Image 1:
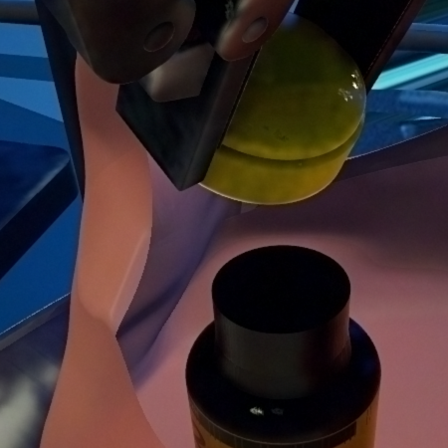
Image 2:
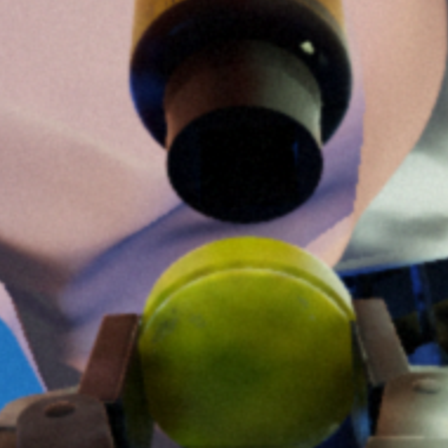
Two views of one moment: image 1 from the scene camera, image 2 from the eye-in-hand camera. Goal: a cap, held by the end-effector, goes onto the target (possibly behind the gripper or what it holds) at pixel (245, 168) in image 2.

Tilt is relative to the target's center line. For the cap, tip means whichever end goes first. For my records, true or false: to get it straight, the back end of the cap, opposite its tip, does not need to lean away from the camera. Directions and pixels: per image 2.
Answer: False
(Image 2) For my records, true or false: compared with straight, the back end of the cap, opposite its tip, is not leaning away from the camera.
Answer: True
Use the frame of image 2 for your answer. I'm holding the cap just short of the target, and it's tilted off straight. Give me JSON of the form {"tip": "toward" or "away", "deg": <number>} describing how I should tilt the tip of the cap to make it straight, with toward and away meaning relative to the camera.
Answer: {"tip": "toward", "deg": 23}
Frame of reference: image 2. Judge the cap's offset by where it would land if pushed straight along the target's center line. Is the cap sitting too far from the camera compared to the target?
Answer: Yes
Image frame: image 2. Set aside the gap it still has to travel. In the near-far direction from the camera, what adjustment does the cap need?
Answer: Move it nearer the camera.
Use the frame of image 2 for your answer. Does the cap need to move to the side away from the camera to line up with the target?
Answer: No
